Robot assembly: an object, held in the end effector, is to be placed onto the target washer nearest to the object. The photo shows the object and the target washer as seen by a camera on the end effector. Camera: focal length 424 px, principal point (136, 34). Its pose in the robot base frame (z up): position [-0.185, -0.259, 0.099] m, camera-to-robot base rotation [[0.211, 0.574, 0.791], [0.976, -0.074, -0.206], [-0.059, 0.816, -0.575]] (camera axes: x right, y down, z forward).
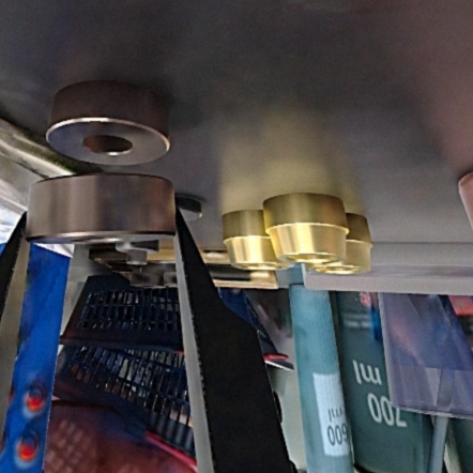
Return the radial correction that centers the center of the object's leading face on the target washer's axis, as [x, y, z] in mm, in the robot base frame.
[10.5, -3.0, 0.0]

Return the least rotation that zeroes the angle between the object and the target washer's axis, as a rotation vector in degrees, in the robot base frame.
[4, -8, 0]

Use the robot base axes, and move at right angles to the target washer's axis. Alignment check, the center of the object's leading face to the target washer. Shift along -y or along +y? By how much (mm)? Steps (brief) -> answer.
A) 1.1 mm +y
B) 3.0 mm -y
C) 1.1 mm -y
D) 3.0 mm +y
Move right ≈ 0.3 mm, along [0.30, 0.95, 0.00]
Move farther from the camera ≈ 11.0 mm, along [0.95, -0.30, 0.00]
y: 0.3 × 0.95 + 11.0 × -0.3 = -3.0 mm
Final answer: B

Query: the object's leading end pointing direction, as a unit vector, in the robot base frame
[-0.13, -0.07, -0.99]

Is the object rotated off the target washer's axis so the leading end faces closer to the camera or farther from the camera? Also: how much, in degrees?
closer, 6 degrees

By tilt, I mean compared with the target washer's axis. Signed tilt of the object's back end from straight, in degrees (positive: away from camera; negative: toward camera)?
+6°

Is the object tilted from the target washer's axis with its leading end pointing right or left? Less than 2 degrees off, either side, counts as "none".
left

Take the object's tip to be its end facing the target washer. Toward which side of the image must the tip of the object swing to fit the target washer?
Right

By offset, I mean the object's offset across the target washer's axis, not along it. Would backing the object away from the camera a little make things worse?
No
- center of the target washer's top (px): (107, 145)
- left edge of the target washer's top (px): (45, 139)
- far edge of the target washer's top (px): (105, 165)
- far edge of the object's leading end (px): (100, 196)
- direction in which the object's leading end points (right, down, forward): [-0.04, -0.88, 0.48]
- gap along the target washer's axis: 15.8 mm
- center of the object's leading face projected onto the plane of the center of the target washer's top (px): (107, 132)
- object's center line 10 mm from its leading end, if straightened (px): (98, 224)
